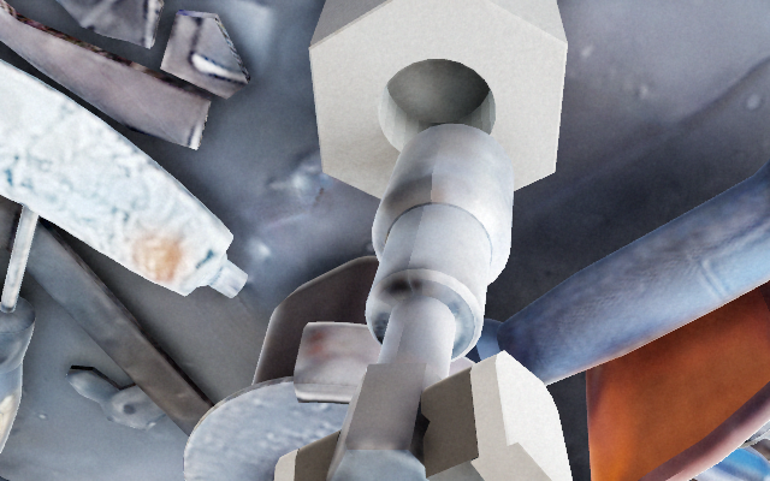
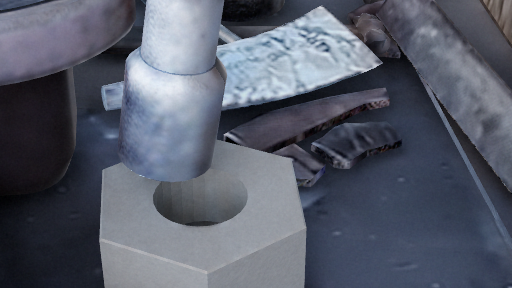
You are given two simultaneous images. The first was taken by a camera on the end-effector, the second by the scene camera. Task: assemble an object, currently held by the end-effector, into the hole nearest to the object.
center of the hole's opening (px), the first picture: (436, 113)
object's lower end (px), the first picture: (453, 178)
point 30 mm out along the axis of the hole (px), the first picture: (433, 170)
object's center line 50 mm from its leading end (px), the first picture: (432, 277)
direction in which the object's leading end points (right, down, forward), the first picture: [0.17, -0.50, 0.85]
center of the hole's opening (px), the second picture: (200, 196)
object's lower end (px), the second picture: (165, 155)
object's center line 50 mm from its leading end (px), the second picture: (182, 23)
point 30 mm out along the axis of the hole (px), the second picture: (197, 124)
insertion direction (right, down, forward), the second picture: [0.00, 0.82, 0.57]
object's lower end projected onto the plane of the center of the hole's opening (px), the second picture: (167, 196)
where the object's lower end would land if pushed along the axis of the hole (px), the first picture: (454, 145)
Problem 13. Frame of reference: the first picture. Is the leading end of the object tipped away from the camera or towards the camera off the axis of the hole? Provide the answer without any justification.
away
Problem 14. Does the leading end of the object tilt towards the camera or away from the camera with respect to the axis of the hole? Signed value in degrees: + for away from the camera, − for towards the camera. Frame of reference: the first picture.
+7
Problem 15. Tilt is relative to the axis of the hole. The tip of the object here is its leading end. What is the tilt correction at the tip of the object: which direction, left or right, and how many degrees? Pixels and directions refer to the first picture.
Left, 5°
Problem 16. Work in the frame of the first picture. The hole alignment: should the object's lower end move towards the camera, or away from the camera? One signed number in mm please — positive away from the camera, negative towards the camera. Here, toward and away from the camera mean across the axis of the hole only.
-10.1
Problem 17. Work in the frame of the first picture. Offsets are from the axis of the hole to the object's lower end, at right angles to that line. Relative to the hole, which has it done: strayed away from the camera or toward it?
away
